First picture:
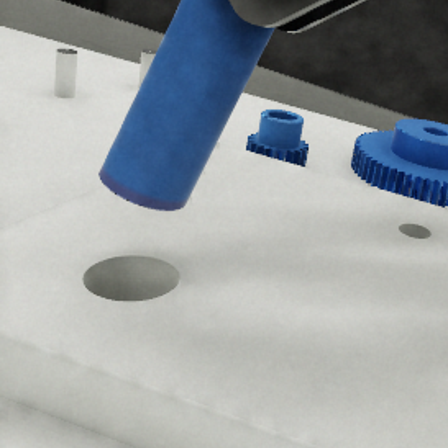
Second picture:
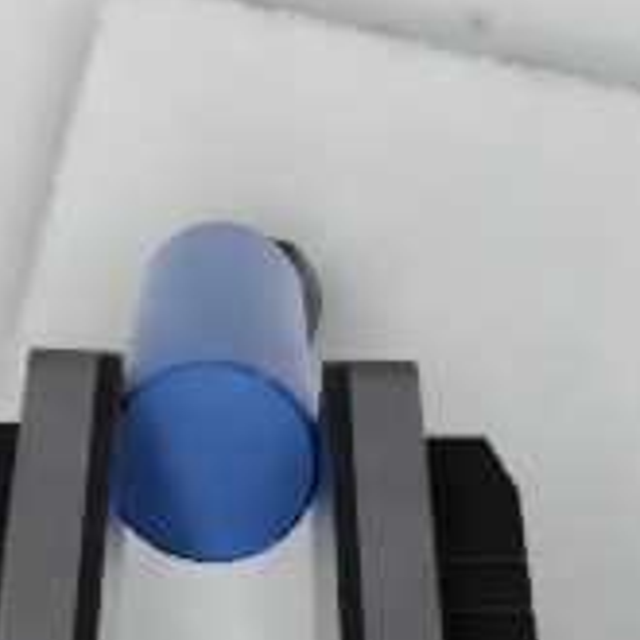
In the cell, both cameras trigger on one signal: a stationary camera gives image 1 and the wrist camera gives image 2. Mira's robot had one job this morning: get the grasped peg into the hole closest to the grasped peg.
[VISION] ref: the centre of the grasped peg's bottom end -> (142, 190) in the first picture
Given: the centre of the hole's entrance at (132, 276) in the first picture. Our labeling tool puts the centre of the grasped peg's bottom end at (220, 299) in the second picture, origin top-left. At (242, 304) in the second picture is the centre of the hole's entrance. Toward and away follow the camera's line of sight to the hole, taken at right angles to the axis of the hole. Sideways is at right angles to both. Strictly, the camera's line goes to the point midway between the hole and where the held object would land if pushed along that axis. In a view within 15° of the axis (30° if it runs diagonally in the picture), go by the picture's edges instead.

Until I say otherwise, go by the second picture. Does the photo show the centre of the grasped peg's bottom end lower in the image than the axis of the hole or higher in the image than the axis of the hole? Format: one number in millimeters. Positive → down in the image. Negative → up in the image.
0.2
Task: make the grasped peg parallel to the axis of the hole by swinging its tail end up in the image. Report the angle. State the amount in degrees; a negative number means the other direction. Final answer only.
16
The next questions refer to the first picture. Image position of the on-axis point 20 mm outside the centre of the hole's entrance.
(142, 181)
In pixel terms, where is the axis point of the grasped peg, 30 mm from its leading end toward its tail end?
(213, 47)
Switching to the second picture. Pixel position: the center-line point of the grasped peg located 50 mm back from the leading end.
(214, 464)
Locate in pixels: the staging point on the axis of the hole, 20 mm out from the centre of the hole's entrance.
(215, 297)
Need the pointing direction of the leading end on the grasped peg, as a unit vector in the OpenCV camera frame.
[-0.06, -0.01, 1.00]
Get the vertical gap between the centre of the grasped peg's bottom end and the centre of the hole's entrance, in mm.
18.2 mm
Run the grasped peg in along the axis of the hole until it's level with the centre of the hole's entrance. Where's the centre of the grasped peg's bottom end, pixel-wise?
(245, 306)
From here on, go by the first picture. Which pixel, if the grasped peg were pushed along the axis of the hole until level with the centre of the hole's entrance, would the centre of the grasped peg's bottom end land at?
(134, 276)
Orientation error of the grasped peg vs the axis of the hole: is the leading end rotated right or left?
left
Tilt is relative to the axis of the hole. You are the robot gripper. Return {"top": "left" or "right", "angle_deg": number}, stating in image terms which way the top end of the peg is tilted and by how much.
{"top": "right", "angle_deg": 18}
